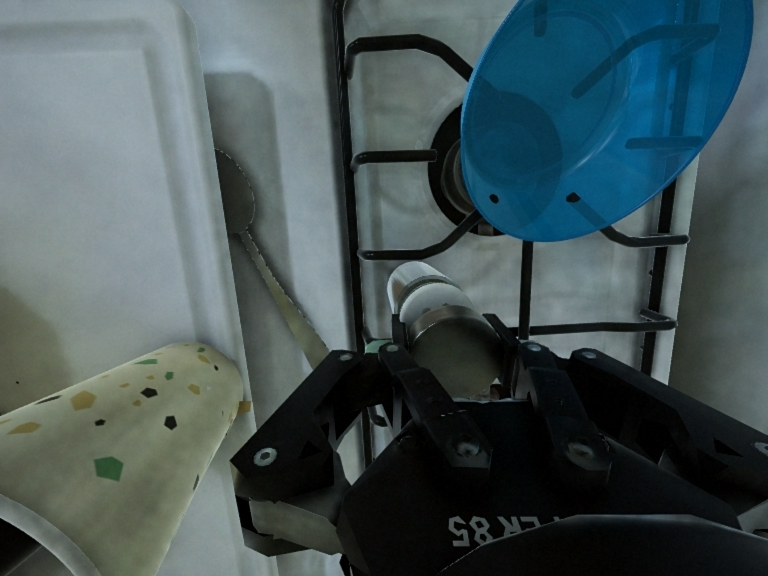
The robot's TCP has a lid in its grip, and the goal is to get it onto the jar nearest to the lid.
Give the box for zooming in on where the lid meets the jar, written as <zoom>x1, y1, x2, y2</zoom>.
<zoom>310, 260, 520, 470</zoom>
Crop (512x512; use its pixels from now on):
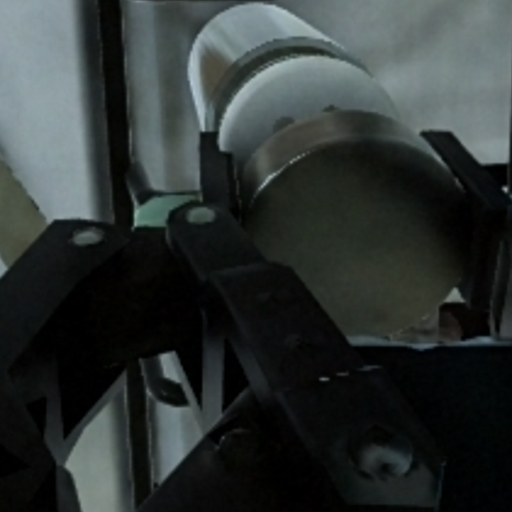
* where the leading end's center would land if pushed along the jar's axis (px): x=332, y=197
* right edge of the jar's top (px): x=408, y=152
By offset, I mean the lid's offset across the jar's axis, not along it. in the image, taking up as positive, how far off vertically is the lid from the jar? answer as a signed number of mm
-9.5 mm
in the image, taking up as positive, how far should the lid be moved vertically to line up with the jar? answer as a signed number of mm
+9.5 mm
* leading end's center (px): x=339, y=209
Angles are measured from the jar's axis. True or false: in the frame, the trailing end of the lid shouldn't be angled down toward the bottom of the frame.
True
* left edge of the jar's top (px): x=219, y=155
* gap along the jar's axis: 6.5 mm
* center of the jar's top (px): x=314, y=153
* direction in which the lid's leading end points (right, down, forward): [-0.01, -0.32, 0.95]
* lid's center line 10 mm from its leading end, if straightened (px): x=352, y=229
